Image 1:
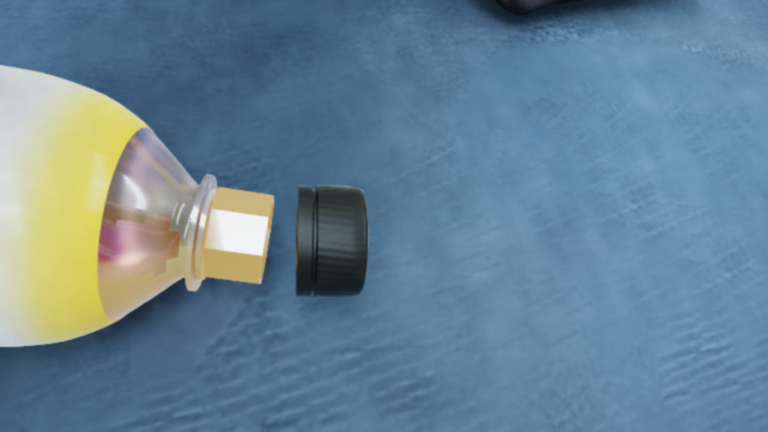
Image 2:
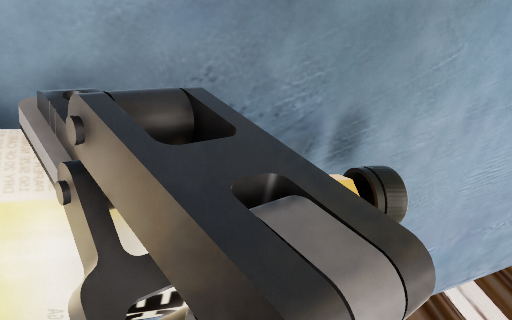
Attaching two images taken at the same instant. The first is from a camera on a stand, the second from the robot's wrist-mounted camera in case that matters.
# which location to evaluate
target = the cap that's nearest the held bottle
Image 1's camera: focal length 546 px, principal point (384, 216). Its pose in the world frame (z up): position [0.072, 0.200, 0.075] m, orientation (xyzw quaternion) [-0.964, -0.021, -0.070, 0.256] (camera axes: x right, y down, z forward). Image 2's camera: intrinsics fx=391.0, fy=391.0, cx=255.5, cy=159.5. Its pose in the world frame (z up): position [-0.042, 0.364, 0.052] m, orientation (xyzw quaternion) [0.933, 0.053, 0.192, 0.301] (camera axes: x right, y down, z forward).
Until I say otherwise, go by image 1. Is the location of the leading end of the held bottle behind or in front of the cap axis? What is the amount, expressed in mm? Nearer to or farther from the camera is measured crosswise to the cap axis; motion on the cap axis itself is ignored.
0 mm

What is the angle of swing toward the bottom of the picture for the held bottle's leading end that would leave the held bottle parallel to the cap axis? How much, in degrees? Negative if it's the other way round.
-7

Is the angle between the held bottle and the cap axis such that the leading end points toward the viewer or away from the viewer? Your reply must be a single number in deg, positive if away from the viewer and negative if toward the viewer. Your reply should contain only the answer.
0
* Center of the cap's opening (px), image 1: (296, 240)
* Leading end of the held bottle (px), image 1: (267, 240)
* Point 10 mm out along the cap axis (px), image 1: (257, 240)
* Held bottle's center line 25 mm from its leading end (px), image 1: (166, 227)
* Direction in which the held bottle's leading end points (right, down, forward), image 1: [0.98, 0.14, 0.16]
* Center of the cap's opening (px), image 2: (356, 199)
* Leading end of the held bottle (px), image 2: (342, 201)
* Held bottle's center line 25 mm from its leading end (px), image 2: (294, 205)
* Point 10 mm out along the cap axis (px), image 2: (337, 202)
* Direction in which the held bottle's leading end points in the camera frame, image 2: [0.89, -0.02, 0.46]
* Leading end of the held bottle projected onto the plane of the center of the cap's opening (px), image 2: (356, 199)
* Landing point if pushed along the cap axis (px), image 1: (296, 240)

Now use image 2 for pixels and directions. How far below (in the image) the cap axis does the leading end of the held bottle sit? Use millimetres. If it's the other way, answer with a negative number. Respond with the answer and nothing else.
0
